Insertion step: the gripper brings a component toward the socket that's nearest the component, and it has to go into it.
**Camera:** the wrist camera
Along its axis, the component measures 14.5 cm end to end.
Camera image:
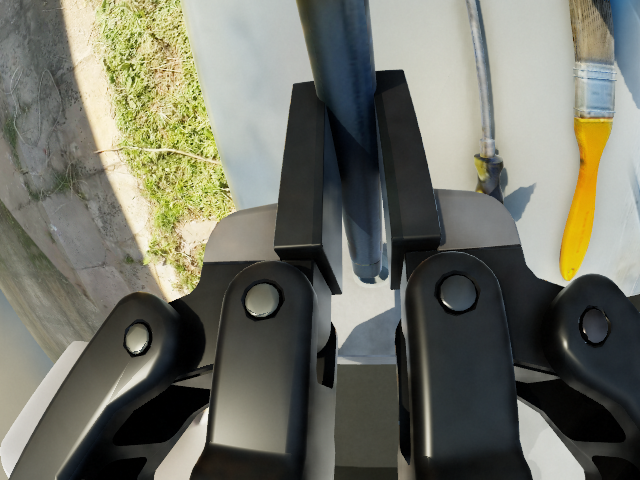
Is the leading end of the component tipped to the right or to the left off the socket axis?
left
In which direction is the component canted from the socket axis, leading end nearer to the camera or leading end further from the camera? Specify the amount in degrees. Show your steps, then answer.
If it were straight, the component would be seen about 23° from end-on
It's seen about 27° from end-on
Its back end leans 27 - 23 = 4° further from the camera, so its leading end points nearer to the camera
So: 4° nearer
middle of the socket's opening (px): x=372, y=268
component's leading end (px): x=367, y=266
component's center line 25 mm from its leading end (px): x=363, y=228
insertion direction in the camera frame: [0.23, 0.45, 0.87]
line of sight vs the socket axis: 22°
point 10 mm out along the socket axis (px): x=370, y=257
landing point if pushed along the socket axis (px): x=368, y=269
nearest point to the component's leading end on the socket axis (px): x=372, y=264
